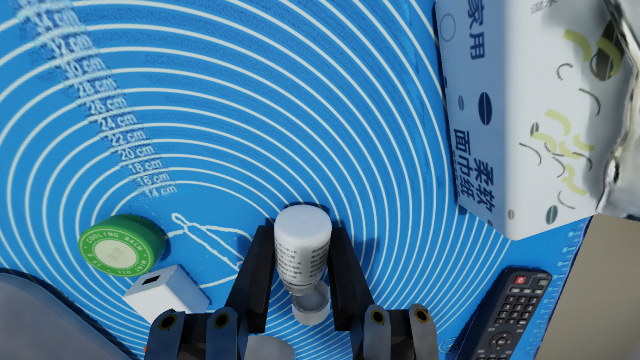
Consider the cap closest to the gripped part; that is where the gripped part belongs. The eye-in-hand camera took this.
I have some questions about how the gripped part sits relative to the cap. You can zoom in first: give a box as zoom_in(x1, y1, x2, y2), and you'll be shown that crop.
zoom_in(200, 180, 370, 350)
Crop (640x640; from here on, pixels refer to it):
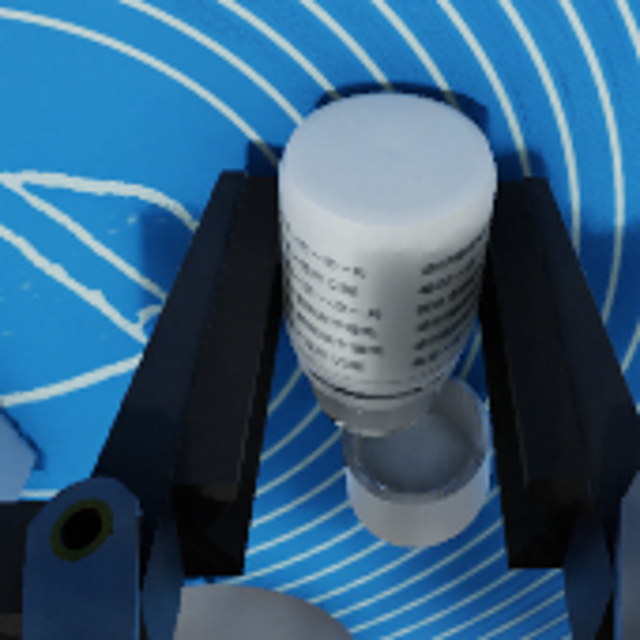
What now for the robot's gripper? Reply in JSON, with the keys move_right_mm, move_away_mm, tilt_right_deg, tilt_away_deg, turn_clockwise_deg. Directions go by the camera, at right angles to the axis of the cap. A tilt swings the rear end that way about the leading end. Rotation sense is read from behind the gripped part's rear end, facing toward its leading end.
{"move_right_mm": 7.5, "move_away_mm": 1.4, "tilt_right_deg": -5, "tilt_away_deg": 5, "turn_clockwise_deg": 0}
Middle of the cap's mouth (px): [416, 429]
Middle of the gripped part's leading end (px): [376, 376]
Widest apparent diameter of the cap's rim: 130 px
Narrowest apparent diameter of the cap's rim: 117 px
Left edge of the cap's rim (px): [351, 437]
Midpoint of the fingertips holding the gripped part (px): [385, 222]
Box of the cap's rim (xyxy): [351, 374, 480, 492]
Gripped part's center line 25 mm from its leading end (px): [382, 290]
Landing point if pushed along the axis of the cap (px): [381, 439]
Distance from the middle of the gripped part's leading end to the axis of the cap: 7.6 mm
